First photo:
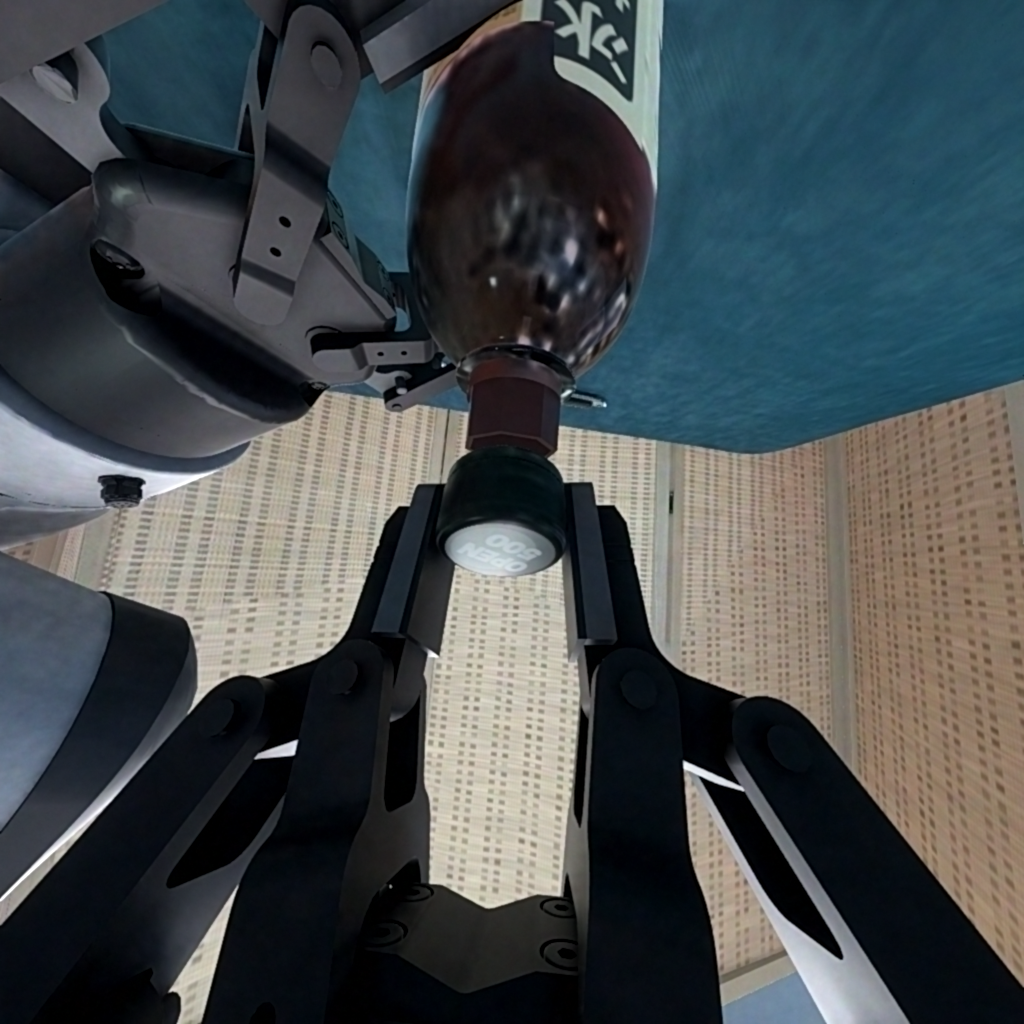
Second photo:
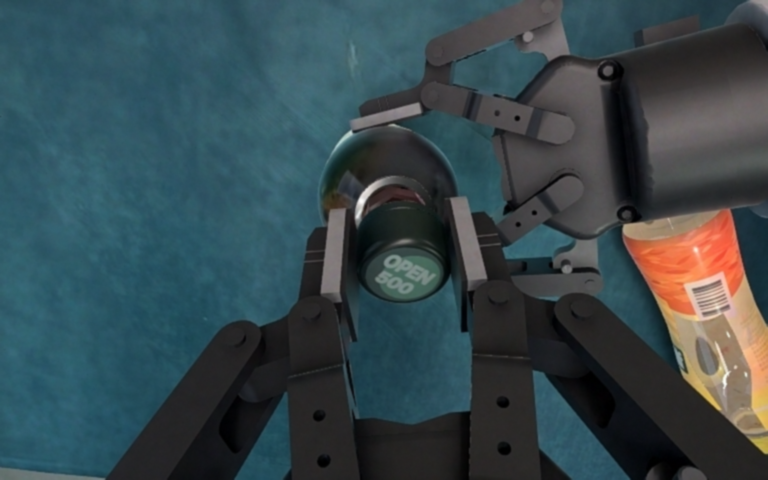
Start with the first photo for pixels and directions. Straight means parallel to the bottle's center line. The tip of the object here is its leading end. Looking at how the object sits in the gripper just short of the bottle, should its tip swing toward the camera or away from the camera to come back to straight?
Its tip should swing 27° toward the camera.
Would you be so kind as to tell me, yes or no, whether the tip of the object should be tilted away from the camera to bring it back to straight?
No
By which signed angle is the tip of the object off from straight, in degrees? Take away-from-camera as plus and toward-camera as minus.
+27°
